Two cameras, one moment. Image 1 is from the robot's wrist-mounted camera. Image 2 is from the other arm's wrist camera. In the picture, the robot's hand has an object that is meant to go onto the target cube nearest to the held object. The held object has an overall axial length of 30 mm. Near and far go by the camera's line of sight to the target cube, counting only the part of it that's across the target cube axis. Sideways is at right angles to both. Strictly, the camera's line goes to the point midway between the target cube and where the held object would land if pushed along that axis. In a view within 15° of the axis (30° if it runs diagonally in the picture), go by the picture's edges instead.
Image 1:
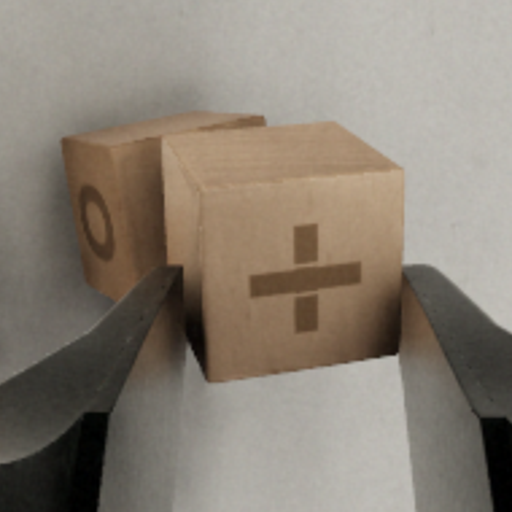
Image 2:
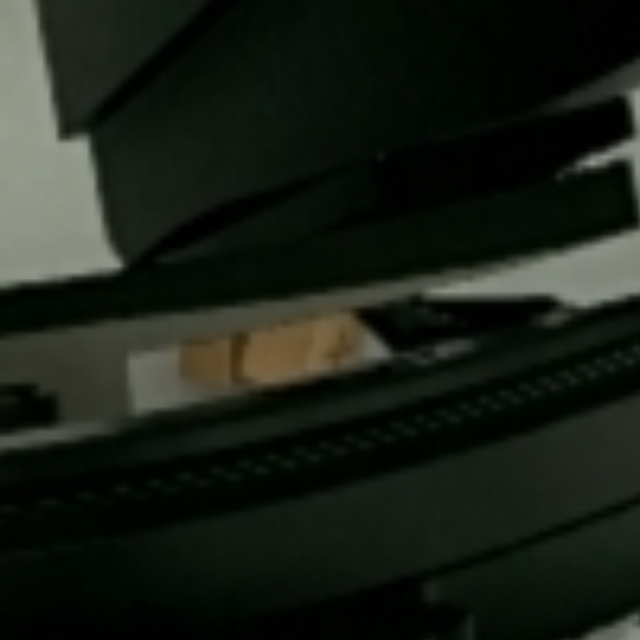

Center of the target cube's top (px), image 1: [204, 214]
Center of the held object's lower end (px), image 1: [252, 212]
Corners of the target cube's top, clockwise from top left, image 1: [109, 145], [267, 113], [290, 275], [139, 319]
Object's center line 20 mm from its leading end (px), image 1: [286, 254]
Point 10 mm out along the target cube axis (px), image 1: [230, 221]
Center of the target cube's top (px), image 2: [259, 339]
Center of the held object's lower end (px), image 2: [275, 328]
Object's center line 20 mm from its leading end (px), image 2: [316, 344]
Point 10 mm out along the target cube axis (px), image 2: [277, 341]
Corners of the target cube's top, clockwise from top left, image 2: [227, 306], [291, 292], [291, 370], [226, 386]
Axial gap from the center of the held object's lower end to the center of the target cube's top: 9.1 mm
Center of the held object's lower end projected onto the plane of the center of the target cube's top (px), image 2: [258, 326]
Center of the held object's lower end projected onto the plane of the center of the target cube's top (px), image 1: [228, 206]

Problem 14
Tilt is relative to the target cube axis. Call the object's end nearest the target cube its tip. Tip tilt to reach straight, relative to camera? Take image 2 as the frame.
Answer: 13° away from the camera.

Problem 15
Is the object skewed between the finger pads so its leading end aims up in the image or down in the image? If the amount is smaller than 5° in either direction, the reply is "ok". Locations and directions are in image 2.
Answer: Down

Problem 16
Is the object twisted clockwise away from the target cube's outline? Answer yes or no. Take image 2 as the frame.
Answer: Yes

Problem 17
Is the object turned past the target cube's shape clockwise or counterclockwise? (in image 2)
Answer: clockwise

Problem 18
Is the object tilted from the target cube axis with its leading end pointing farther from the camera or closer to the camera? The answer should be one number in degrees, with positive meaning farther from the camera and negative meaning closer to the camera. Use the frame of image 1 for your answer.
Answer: 10

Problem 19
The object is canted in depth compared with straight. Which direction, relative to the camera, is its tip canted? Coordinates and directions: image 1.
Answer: Away from the camera
